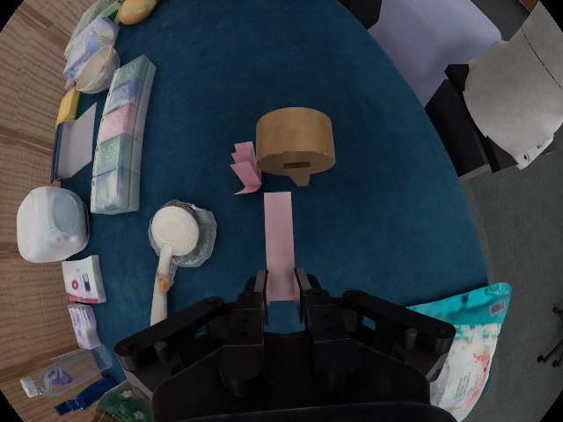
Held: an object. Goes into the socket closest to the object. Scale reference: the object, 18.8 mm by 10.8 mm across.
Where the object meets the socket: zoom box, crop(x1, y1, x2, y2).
crop(170, 90, 380, 300)
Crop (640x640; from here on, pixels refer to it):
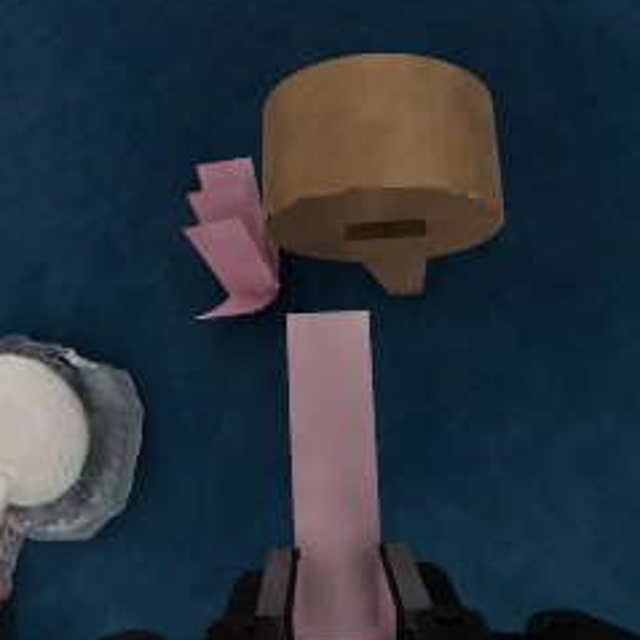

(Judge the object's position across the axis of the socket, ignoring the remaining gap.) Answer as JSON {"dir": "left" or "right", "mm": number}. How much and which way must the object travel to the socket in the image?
{"dir": "right", "mm": 14.8}

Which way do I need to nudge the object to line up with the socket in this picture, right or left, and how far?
Right, 14.8 mm

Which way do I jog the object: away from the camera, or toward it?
away

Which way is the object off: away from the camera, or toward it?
toward

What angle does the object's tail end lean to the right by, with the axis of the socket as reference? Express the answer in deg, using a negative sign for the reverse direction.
+1

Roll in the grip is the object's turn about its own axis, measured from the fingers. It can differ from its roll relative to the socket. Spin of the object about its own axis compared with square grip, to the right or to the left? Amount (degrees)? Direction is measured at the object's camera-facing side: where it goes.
Left, 1°

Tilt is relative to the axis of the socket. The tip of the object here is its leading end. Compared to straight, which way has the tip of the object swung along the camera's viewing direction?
Away from the camera

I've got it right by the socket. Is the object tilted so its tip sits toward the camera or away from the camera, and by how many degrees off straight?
Tip away from the camera, 4°
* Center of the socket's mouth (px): [383, 230]
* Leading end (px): [327, 318]
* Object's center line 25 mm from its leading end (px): [332, 423]
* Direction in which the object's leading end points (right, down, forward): [-0.05, -0.98, 0.19]
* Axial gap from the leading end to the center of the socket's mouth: 25.7 mm
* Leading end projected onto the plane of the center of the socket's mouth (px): [325, 216]
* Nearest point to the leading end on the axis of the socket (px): [388, 326]
